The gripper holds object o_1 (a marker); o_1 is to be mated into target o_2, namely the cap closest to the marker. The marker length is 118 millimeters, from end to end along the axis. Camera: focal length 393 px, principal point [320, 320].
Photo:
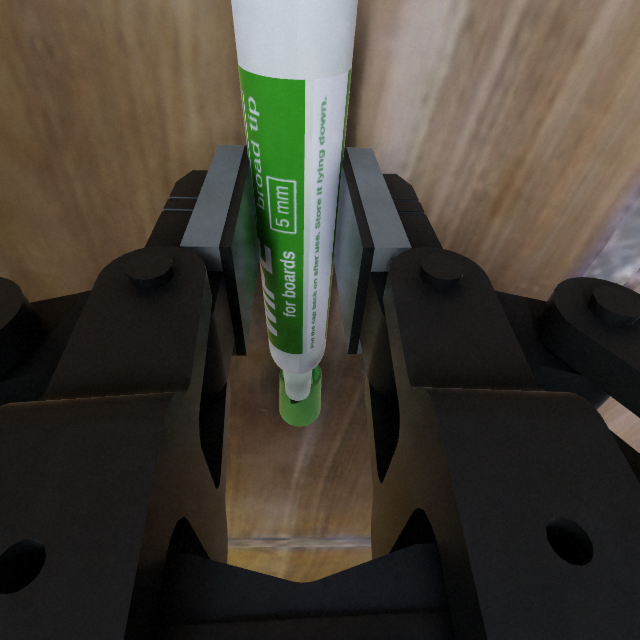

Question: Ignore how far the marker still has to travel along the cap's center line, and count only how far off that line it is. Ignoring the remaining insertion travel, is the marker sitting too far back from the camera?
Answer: No.

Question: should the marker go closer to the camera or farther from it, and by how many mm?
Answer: farther from the camera, 15 mm

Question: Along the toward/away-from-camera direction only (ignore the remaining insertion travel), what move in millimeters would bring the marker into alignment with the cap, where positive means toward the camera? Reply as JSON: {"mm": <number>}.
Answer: {"mm": -15}

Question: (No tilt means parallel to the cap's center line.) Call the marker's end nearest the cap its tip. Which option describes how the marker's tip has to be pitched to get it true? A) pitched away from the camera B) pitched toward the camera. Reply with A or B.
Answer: B

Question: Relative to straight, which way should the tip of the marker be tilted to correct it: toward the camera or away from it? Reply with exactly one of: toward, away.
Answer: toward

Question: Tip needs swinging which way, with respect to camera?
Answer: Toward the camera.

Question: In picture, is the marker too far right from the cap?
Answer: No

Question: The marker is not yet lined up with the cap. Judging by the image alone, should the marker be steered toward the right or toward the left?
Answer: Toward the right
